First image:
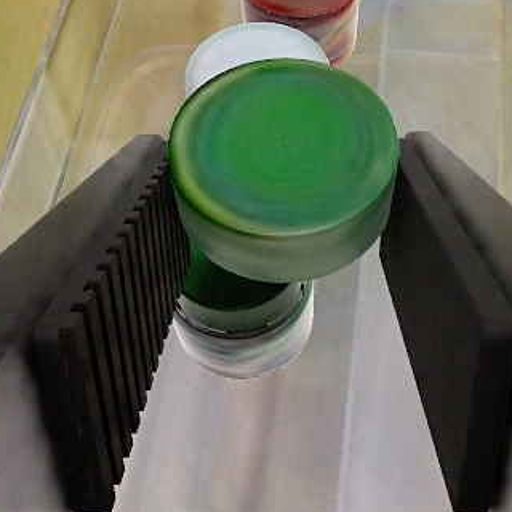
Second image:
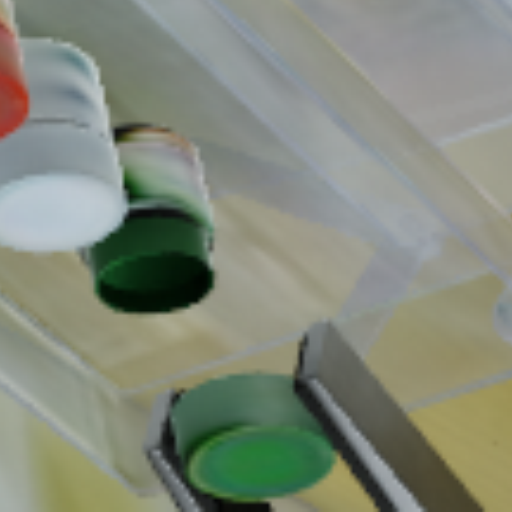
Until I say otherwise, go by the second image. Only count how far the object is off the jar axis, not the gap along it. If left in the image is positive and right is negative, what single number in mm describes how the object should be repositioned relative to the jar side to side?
+13.9 mm
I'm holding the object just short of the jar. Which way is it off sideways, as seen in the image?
Right.
